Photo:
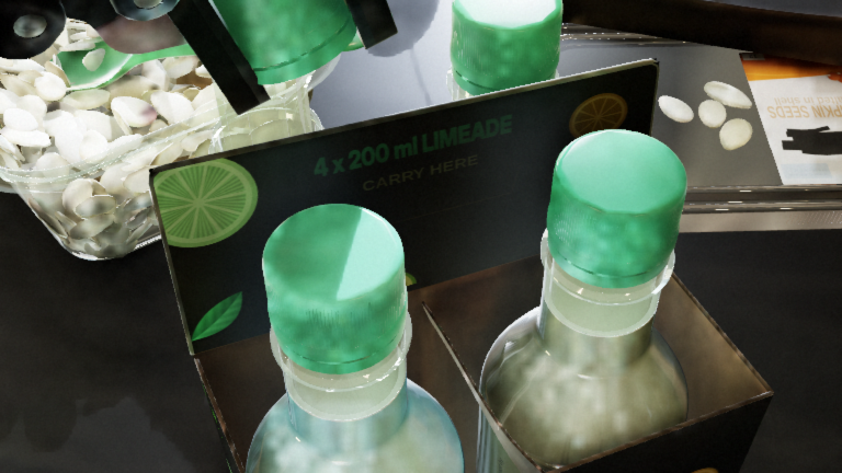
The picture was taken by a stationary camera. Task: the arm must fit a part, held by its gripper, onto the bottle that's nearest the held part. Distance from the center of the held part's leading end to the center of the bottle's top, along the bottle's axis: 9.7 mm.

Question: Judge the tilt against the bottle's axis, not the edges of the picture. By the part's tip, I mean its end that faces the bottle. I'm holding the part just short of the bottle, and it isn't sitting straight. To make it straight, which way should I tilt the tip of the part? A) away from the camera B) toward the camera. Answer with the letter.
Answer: A
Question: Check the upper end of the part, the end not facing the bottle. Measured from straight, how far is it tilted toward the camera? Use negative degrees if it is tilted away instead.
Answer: -13.5°
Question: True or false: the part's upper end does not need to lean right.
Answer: false
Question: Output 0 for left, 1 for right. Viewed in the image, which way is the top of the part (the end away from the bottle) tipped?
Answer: 0
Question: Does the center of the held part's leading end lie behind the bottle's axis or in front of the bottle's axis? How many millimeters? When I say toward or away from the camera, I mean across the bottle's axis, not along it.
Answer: 5.1 mm in front
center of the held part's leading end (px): (301, 50)
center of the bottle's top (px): (258, 78)
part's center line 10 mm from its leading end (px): (279, 6)
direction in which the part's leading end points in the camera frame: [0.36, 0.75, 0.56]
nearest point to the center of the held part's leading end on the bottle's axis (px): (252, 40)
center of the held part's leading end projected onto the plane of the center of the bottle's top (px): (305, 88)
